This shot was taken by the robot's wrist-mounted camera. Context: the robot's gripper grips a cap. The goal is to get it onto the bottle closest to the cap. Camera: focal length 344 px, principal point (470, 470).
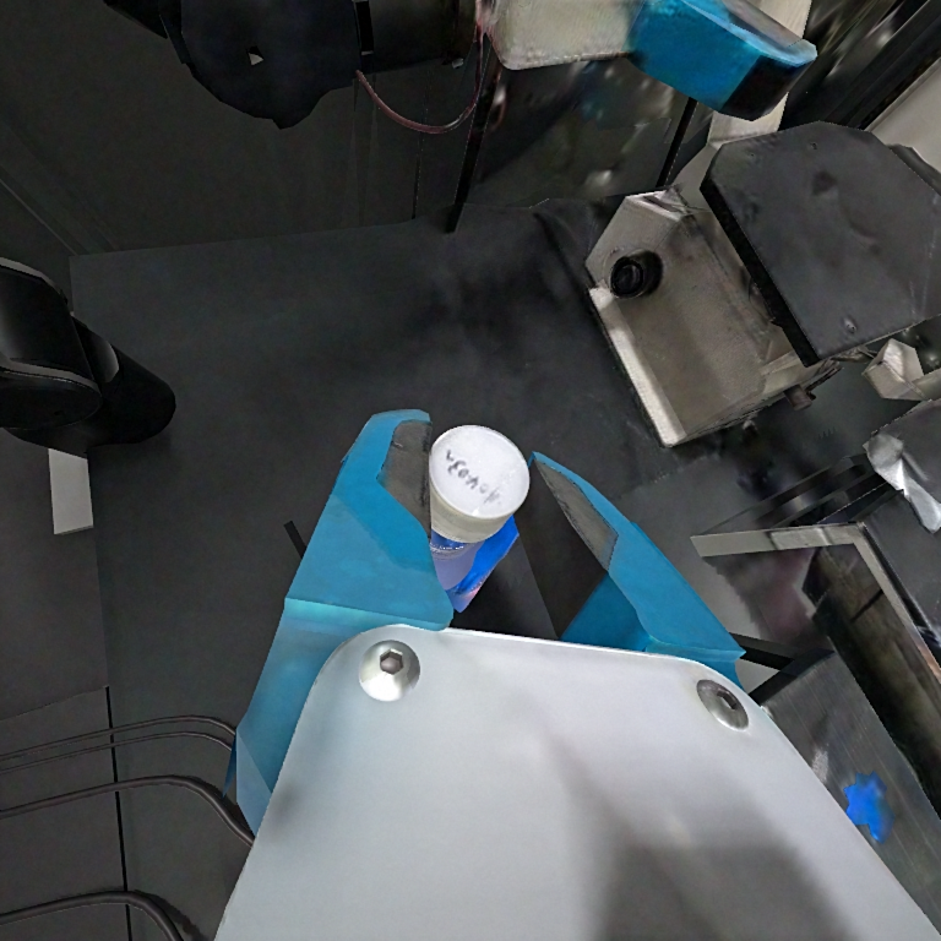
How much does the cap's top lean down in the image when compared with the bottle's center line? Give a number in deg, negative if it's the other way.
-14
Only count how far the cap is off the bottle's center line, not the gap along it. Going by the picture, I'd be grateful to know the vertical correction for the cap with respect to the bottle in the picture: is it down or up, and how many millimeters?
Down, 5.8 mm
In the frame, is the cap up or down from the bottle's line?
It's up from the line in the frame.
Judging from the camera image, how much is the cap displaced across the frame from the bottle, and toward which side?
4.4 mm toward the right
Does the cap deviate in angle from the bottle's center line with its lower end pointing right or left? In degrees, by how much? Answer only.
Left, 7°
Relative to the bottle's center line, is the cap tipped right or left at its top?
Right
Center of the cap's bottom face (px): (463, 495)
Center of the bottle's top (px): (449, 513)
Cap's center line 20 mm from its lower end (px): (478, 472)
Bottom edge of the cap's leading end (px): (467, 543)
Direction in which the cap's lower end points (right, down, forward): [-0.28, 0.47, 0.84]
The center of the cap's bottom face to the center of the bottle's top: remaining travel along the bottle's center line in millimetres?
Unclear when looking along the axis: probably 8 to 24 mm. A look from the side would help.
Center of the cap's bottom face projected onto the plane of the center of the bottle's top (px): (459, 501)
